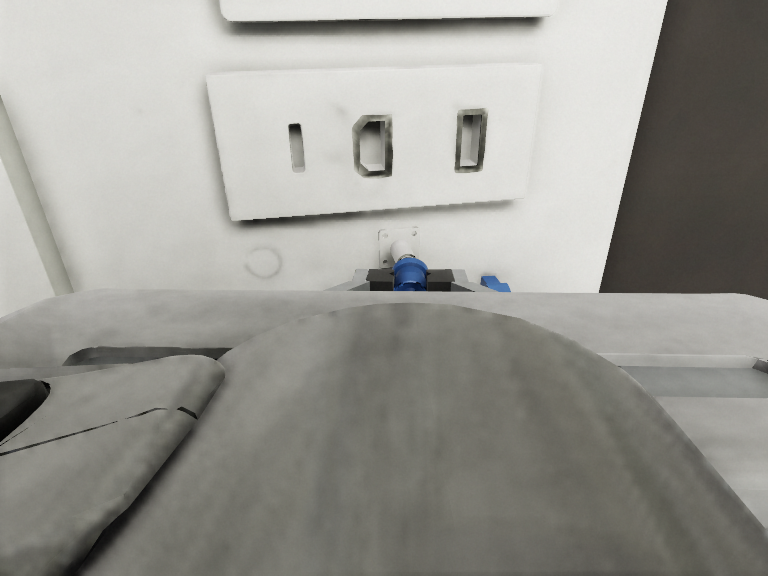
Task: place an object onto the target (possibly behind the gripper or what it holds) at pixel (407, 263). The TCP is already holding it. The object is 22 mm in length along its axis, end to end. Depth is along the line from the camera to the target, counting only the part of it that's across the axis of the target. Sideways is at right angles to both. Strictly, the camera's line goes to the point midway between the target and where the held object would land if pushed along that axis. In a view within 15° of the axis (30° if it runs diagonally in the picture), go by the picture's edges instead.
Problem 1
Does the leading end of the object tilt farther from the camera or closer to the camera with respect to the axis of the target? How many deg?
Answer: closer, 2°
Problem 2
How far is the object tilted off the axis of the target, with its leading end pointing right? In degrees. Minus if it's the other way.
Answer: 15
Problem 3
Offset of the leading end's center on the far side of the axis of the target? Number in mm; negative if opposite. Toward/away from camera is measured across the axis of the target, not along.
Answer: 2.5
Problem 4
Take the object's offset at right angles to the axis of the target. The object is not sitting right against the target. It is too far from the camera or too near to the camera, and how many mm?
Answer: Too far from the camera, by 2.5 mm.
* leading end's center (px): [410, 272]
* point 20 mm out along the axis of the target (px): [419, 288]
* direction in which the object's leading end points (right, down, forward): [0.04, -0.61, 0.79]
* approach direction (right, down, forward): [-0.18, -0.48, 0.86]
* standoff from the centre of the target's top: 2.5 mm
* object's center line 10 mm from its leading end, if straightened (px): [416, 284]
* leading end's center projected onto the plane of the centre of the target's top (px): [408, 269]
